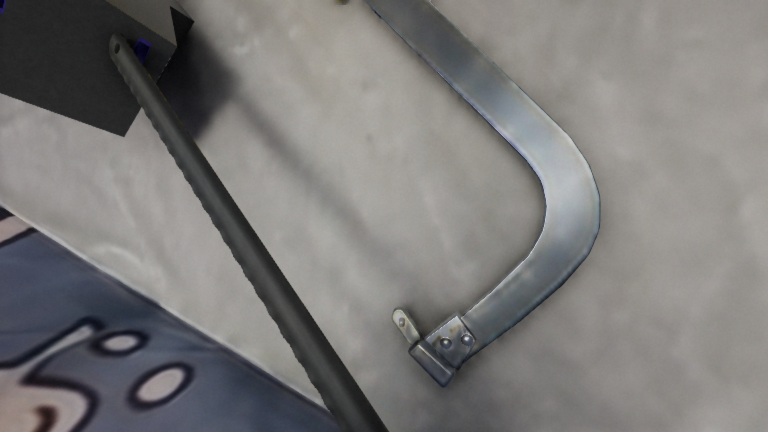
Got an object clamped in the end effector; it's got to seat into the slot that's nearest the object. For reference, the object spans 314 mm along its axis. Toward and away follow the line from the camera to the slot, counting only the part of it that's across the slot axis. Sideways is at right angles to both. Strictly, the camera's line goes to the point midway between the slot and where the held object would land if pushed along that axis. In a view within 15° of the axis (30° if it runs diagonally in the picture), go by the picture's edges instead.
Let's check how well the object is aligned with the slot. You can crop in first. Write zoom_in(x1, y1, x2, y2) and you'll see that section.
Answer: zoom_in(30, 0, 160, 130)
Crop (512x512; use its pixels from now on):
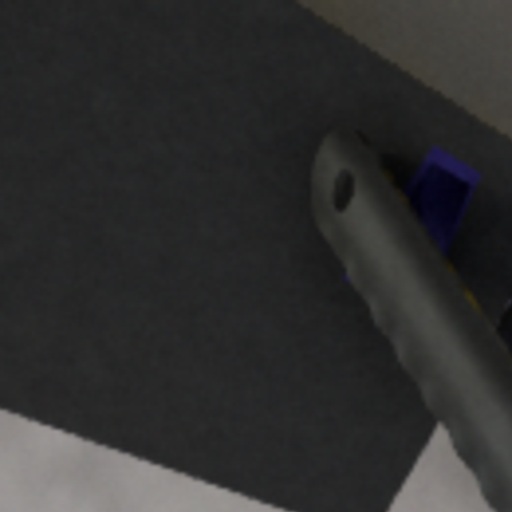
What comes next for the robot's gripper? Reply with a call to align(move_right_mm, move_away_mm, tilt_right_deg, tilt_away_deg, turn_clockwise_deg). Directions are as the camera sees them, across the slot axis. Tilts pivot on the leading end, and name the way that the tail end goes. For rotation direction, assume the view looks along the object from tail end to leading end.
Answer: align(7.7, 4.8, -17, -3, 0)
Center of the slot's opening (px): (425, 234)
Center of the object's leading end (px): (322, 153)
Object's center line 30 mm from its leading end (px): (440, 337)
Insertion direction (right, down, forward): [-0.47, -0.71, 0.52]
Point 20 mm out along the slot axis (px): (424, 320)
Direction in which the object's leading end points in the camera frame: [-0.63, -0.73, 0.28]
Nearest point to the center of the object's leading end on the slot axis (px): (425, 238)
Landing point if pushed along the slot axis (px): (323, 149)
